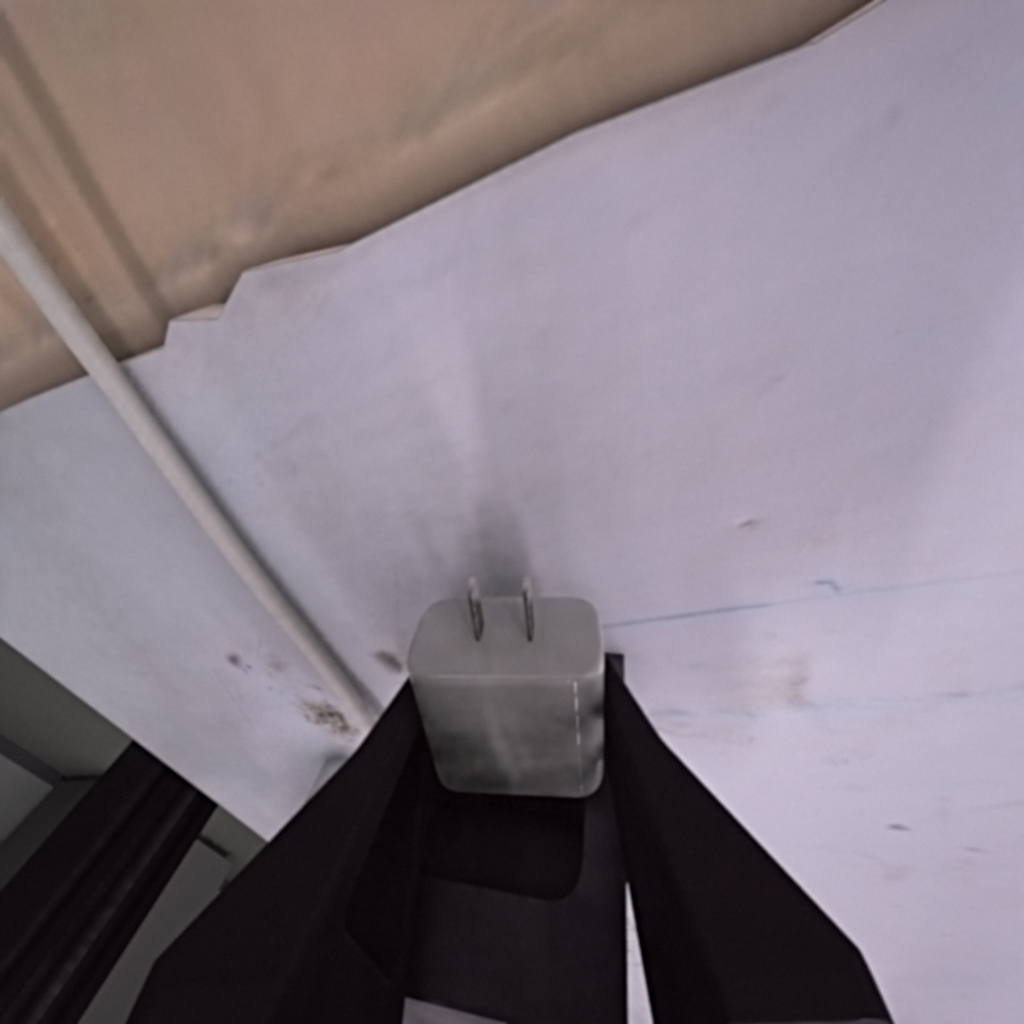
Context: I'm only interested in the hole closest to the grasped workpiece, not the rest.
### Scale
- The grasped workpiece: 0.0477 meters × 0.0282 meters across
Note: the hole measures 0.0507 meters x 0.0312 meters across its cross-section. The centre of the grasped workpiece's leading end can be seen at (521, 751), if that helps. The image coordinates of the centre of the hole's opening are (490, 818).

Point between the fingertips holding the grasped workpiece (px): (512, 674)
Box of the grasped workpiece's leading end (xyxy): [435, 710, 603, 801]
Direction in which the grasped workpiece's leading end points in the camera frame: [0.09, 0.86, 0.50]
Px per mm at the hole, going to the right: 3.7
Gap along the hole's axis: 3 mm
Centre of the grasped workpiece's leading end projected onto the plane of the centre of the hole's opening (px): (521, 756)
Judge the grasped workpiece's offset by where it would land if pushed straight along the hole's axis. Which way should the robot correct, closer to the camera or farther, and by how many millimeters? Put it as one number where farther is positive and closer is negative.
-15 mm
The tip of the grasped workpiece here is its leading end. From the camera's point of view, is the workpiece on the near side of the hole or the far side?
The far side.
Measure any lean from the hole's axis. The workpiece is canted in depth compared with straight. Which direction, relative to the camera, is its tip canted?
Toward the camera
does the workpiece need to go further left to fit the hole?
yes
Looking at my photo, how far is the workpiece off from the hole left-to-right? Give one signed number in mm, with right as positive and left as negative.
+12 mm
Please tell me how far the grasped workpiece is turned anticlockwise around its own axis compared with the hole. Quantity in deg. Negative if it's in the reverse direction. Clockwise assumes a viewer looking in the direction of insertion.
6
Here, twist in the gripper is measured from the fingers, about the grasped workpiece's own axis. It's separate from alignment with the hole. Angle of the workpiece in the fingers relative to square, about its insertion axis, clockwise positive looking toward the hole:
+5°
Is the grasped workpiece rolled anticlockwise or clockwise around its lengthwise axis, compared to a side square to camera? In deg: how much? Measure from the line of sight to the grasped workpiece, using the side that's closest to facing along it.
12° clockwise
